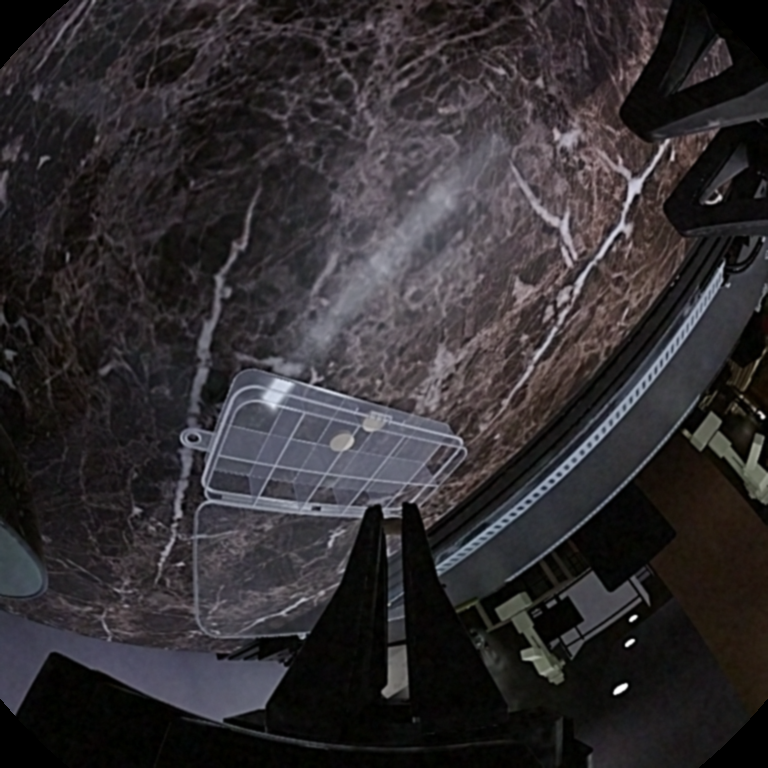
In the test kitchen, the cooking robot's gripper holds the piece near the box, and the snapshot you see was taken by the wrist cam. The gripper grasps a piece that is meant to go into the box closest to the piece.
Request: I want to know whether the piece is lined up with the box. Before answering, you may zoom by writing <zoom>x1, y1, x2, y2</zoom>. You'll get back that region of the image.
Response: <zoom>260, 410, 460, 610</zoom>
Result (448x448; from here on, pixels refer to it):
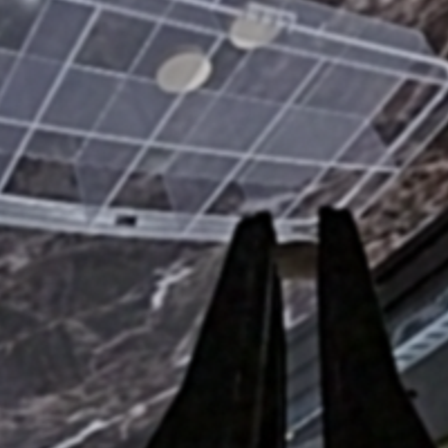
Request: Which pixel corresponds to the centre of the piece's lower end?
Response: (300, 246)
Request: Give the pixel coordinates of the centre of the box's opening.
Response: (236, 101)
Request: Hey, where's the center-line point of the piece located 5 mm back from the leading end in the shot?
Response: (300, 272)
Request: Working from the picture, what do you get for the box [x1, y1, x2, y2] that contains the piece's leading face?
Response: [266, 231, 334, 259]
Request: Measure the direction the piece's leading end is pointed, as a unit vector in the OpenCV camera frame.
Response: [0.00, -0.68, 0.73]
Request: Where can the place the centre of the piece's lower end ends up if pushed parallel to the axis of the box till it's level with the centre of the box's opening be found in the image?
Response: (235, 102)
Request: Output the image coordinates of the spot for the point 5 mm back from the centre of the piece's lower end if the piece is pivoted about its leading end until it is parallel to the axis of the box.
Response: (311, 269)
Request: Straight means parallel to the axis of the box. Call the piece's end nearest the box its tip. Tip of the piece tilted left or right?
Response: Right
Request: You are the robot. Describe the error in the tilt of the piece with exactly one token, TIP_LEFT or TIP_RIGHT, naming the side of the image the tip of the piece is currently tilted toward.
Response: TIP_RIGHT
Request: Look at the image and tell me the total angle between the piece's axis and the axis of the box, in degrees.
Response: 21.6°
